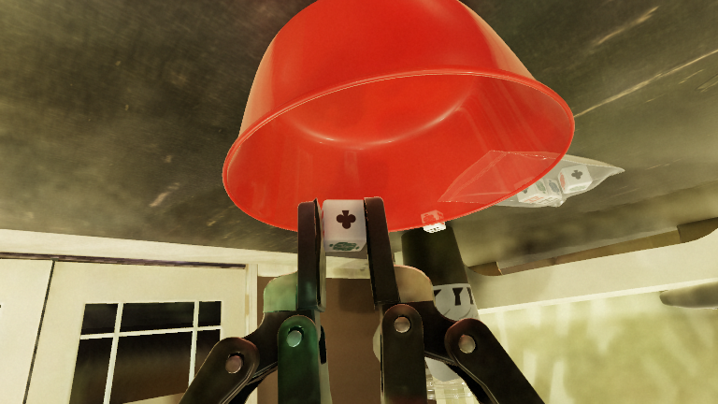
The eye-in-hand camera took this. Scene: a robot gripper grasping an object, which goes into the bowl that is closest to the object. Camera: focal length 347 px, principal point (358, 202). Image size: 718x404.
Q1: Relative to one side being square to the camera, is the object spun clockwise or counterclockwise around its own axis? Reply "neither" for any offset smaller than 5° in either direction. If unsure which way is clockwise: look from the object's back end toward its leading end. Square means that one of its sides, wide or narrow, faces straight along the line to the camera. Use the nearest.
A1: Clockwise

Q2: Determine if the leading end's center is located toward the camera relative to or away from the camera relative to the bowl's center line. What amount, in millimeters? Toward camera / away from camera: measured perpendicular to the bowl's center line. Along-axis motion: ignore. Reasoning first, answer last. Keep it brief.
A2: Leading end at (341, 207), bowl at (393, 186)
Gap along the axis ≈ 2.3 mm
Pushed straight in, it lands at (341, 201)
Its miss has a component of 8.4 px away from the camera
Scale that way ≈ 0.99 px/mm
Offset = 8.4 / 0.99 = 8.5 mm
Answer: Away, 8.5 mm

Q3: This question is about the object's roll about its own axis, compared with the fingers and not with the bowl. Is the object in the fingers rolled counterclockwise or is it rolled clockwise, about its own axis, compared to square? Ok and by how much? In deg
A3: Clockwise, 11°
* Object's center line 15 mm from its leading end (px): (344, 244)
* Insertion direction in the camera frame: [-0.11, -0.93, 0.36]
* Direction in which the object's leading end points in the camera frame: [-0.08, -0.92, 0.38]
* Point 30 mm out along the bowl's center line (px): (406, 267)
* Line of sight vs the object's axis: 68°
